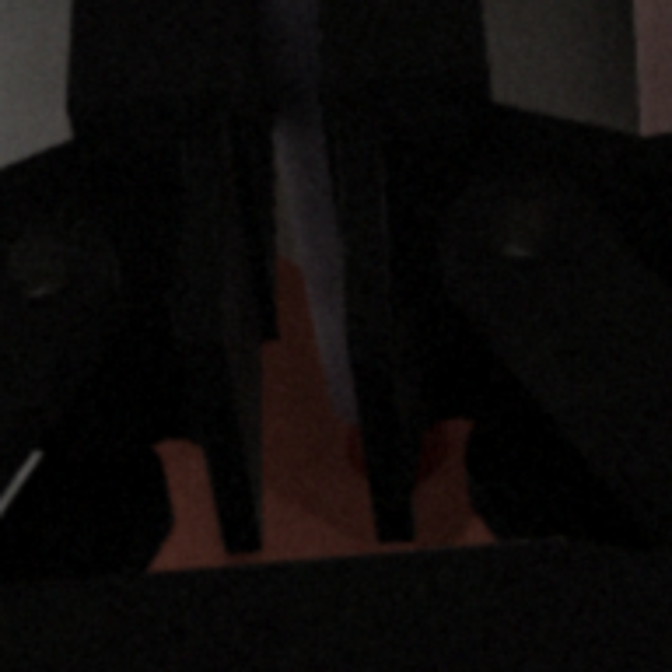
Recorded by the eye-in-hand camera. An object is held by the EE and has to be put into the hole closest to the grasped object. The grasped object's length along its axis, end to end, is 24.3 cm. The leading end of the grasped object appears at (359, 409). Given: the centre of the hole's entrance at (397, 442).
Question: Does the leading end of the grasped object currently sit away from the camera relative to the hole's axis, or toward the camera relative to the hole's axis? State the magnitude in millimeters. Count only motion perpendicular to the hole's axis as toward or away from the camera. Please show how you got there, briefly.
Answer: Leading end at (359, 409), hole at (397, 442)
Gap along the axis ≈ 1.5 mm
Pushed straight in, it lands at (361, 420)
Its miss has a component of 27.2 px away from the camera
Scale that way ≈ 13.97 px/mm
Offset = 27.2 / 13.97 = 1.9 mm
=> away, 1.9 mm
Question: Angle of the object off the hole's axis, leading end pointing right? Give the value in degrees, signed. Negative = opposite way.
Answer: +1
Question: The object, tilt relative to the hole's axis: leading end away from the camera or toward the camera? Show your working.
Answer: If it were straight, the object would be seen about 28° from end-on
It's seen about 32° from end-on
Its back end leans 32 - 28 = 4° away from the camera, so its leading end points toward the camera
=> toward
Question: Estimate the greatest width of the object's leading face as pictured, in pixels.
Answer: 56 px
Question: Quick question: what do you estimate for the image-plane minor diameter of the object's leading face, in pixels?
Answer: 47 px
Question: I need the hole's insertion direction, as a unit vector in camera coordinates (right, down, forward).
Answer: [0.07, 0.59, 0.81]
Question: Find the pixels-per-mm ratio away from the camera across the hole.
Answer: 14.1
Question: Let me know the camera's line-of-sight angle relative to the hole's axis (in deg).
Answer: 28 degrees
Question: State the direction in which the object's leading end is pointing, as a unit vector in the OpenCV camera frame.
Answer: [0.09, 0.64, 0.76]
